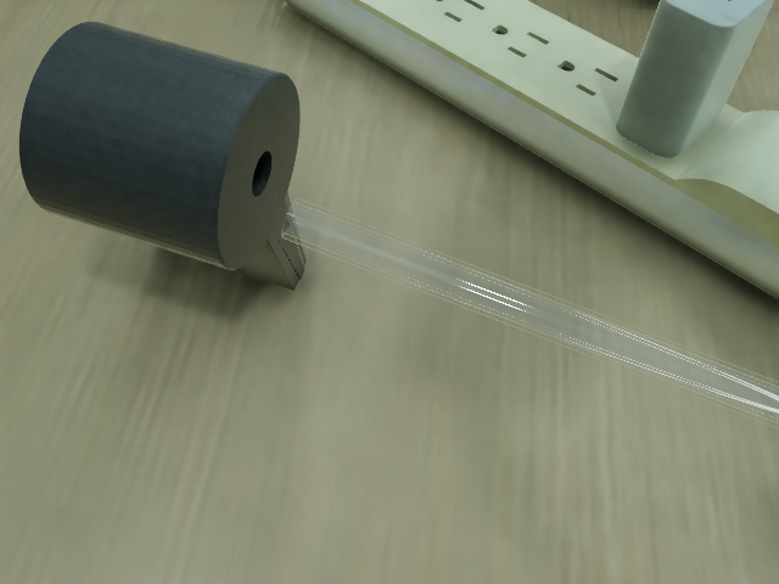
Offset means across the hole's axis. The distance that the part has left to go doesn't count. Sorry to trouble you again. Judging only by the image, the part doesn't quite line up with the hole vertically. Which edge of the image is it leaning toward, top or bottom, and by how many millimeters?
Bottom, 7.7 mm
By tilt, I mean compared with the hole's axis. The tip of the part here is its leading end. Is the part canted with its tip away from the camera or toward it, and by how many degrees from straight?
Tip toward the camera, 6°
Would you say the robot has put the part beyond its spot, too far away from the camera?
No
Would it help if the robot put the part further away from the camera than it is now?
Yes
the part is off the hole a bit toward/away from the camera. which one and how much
toward, 4.6 mm
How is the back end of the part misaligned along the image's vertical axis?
Tilted down
